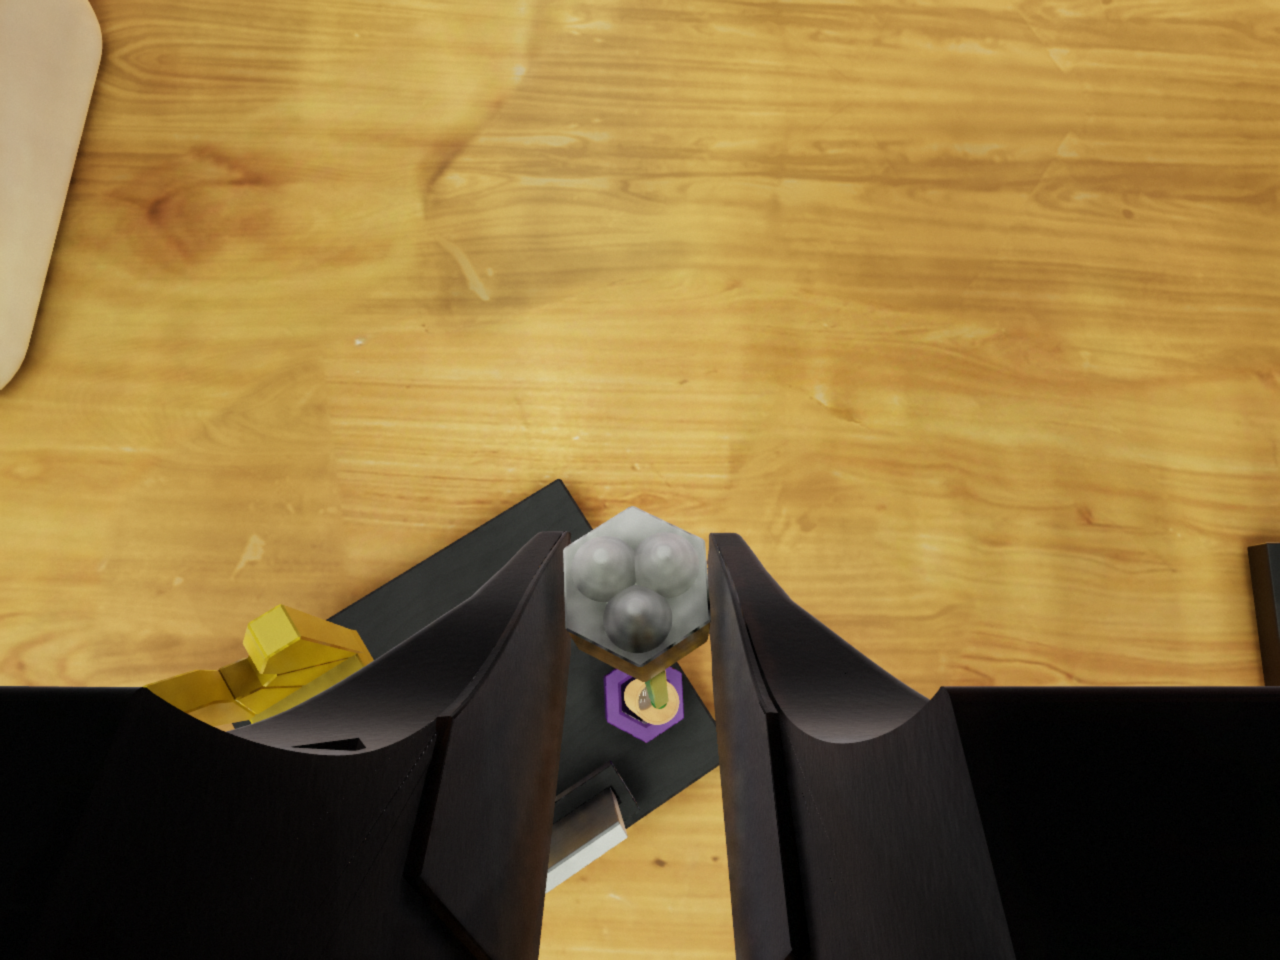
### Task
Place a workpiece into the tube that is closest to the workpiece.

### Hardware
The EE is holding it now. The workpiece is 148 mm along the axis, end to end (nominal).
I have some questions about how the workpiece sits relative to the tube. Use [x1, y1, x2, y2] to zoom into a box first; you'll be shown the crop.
[600, 660, 700, 760]
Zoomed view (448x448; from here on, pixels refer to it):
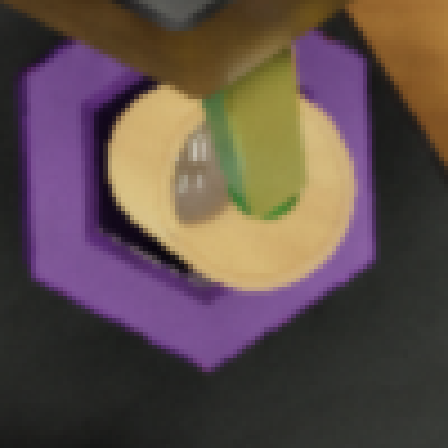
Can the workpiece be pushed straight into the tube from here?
No. Swing the workpiece's tail end 6° to the right and 8° toward the bottom of the picture, pivoting on its leading end. Then push it straight in.
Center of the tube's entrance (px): (255, 187)
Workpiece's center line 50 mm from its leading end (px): (244, 74)
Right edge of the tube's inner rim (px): (339, 187)
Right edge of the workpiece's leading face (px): (302, 184)
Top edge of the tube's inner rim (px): (255, 101)
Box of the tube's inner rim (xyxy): [172, 101, 339, 274]
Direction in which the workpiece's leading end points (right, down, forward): [0.04, 0.33, 0.94]
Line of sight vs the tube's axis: 5°
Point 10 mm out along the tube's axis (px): (268, 191)
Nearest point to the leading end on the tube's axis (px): (271, 192)
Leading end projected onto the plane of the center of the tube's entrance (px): (251, 180)
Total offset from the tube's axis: 0.5 mm
